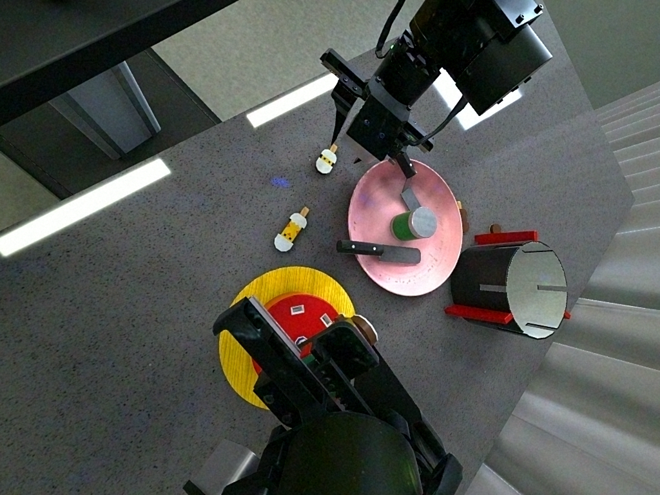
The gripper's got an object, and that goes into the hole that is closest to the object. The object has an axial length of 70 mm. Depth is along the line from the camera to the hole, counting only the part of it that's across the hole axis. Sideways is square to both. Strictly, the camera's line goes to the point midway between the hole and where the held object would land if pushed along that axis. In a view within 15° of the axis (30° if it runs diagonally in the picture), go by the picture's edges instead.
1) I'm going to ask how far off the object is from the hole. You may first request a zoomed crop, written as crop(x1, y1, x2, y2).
crop(270, 280, 370, 380)
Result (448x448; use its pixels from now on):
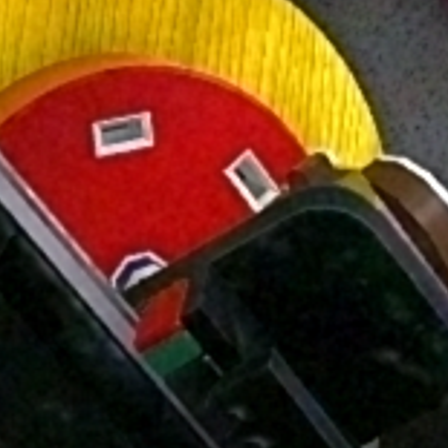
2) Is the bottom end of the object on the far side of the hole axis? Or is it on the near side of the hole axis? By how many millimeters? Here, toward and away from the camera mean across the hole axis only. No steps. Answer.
0.7 mm to the near side
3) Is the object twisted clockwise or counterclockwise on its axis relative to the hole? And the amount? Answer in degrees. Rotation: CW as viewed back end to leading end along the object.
7° clockwise
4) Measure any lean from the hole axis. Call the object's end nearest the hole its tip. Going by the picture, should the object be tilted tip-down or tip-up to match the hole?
tip-up
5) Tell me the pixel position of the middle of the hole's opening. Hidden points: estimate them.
(252, 181)
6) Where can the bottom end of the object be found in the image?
(288, 200)
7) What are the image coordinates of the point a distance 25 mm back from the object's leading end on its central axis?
(337, 211)
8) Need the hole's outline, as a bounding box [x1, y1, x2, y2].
[230, 155, 274, 207]
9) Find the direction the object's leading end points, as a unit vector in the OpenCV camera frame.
[-0.39, 0.19, 0.90]
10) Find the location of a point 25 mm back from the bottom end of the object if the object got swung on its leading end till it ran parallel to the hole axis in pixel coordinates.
(333, 226)
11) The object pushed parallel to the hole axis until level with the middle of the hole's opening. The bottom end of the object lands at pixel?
(251, 179)
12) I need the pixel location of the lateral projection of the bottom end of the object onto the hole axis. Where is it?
(290, 202)
